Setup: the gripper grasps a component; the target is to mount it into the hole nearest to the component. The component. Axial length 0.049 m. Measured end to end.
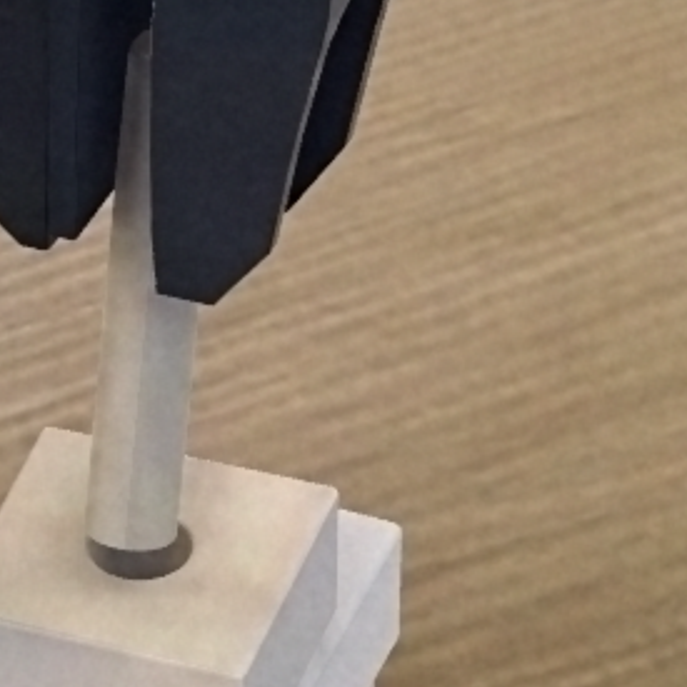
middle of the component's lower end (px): (130, 530)
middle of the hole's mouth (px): (140, 544)
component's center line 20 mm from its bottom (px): (148, 336)
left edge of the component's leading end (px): (84, 527)
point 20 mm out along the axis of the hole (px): (138, 378)
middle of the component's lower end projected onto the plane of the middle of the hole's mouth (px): (130, 553)
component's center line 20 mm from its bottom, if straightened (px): (128, 363)
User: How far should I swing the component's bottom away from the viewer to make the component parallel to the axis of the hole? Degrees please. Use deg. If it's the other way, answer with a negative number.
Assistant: 14.0
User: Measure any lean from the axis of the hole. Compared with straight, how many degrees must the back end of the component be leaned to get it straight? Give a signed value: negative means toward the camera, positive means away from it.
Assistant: -14.0°
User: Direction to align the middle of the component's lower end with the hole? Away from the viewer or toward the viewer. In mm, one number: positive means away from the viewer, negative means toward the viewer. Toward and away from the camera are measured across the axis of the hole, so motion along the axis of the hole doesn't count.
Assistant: 1.4
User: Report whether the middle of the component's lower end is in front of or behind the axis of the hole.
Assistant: in front
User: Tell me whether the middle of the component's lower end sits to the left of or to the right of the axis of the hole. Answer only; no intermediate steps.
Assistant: left
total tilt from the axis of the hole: 15.0°
